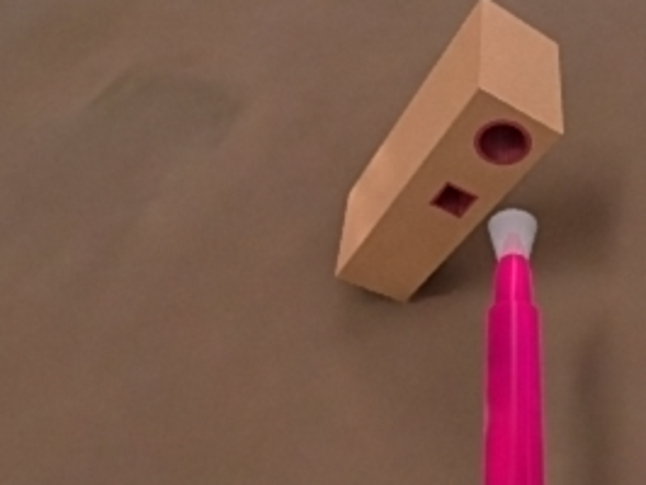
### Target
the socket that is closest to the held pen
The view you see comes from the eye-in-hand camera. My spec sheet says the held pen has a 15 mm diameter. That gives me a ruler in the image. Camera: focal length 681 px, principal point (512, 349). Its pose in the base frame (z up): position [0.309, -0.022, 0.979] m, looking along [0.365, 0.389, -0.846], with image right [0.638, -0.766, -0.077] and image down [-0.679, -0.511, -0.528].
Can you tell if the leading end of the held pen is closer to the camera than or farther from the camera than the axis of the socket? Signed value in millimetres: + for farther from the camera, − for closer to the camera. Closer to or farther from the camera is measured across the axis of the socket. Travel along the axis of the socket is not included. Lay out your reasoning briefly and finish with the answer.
Leading end at (512, 221), socket at (502, 143)
Gap along the axis ≈ 33.5 mm
Pushed straight in, it lands at (512, 147)
Its miss has a component of 3.7 px farther from the camera
Scale that way ≈ 2.34 px/mm
Offset = 3.7 / 2.34 = 1.6 mm
Final answer: 1.6
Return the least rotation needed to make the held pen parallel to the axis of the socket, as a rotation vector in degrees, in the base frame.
[0, 0, 0]
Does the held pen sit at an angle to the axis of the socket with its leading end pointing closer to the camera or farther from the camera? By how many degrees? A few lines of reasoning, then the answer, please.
If it were straight, the held pen would be seen about 47° from end-on
It's seen about 48° from end-on
Its back end leans 48 - 47 = 1° farther from the camera, so its leading end points closer to the camera
Final answer: 1 degree closer
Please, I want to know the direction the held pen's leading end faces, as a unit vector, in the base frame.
[0.77, 0.64, 0.01]
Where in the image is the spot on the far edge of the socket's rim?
(502, 161)
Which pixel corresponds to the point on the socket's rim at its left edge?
(478, 143)
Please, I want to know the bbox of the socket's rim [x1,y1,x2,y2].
[479, 124, 526, 161]
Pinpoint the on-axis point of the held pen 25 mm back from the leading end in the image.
(513, 286)
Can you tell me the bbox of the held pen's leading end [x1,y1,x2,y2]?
[490, 205, 535, 236]
